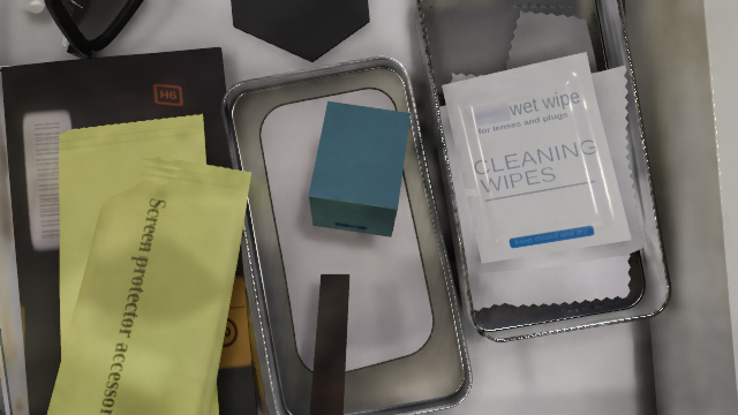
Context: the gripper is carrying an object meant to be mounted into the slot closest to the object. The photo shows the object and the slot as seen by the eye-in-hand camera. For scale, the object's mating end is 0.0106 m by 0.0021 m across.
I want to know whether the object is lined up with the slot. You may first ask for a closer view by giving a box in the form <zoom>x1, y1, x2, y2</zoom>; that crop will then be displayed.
<zoom>220, 140, 450, 370</zoom>
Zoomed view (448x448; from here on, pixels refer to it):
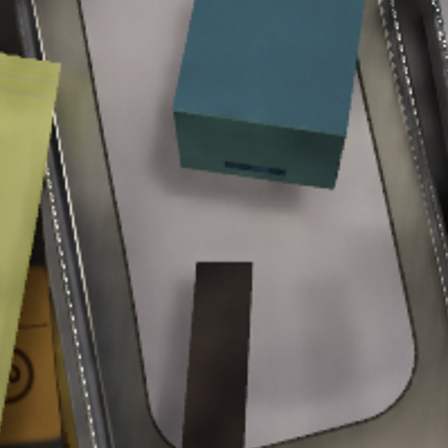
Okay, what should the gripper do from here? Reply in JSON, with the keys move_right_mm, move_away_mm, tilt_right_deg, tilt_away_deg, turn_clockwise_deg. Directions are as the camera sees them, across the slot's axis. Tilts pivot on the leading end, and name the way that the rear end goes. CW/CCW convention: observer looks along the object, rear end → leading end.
{"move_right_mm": 2.7, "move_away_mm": -5.9, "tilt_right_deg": -6, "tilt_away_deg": 1, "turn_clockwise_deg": -3}
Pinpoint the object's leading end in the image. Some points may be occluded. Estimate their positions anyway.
(224, 261)
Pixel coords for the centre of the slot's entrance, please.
(255, 168)
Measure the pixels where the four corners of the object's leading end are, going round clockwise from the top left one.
(196, 258), (253, 261), (252, 265), (196, 262)
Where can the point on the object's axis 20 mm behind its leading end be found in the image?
(218, 370)
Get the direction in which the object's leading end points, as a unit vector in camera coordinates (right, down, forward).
[0.03, -0.91, 0.40]
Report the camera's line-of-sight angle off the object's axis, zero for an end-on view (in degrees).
73.0
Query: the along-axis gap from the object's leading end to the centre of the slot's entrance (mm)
17.0
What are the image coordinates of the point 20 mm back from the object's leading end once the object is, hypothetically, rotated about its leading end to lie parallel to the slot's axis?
(206, 369)
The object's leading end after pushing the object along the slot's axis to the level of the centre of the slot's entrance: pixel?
(239, 177)
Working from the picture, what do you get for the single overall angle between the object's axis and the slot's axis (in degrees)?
6.5
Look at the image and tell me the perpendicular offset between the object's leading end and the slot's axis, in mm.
6.5
